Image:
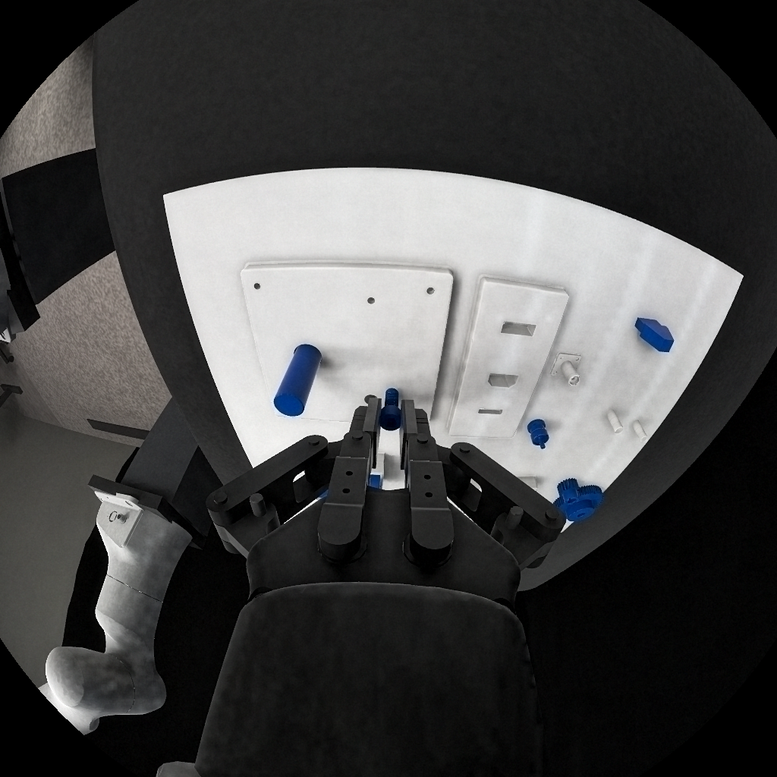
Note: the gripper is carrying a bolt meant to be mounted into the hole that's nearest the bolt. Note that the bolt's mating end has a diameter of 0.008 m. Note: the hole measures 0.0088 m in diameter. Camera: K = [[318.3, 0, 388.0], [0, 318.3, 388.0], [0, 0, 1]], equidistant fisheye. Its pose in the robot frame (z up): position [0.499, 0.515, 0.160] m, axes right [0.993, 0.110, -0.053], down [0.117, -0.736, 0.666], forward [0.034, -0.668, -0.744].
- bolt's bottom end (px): [392, 393]
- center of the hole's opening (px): [371, 400]
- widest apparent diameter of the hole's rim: 14 px
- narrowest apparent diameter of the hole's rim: 10 px
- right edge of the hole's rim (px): [378, 400]
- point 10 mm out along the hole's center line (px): [369, 411]
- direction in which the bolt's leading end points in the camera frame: [0.05, -0.57, 0.82]
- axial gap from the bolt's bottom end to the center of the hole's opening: 1 mm
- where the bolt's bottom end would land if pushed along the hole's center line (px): [392, 392]
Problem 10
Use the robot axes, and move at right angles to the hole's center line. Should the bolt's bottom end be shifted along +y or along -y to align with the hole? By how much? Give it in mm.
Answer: 9 mm -y
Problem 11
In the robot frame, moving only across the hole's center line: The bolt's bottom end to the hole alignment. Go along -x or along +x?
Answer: -x
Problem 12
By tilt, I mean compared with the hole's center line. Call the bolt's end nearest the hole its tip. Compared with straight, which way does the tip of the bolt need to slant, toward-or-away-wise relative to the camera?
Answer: Toward the camera
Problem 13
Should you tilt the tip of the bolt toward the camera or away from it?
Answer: toward
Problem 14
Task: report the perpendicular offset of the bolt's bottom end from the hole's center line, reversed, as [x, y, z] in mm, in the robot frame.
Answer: [-12.4, -8.8, 0.0]
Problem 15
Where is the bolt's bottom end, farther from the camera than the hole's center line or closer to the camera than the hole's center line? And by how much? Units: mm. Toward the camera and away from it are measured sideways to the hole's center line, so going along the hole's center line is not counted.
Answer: 8 mm closer
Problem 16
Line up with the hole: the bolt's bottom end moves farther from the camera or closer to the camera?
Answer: farther
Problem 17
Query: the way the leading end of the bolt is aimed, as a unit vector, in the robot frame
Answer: [0.01, -0.13, -0.99]
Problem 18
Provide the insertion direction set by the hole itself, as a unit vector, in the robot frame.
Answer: [0.00, 0.00, -1.00]
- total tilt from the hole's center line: 7 degrees
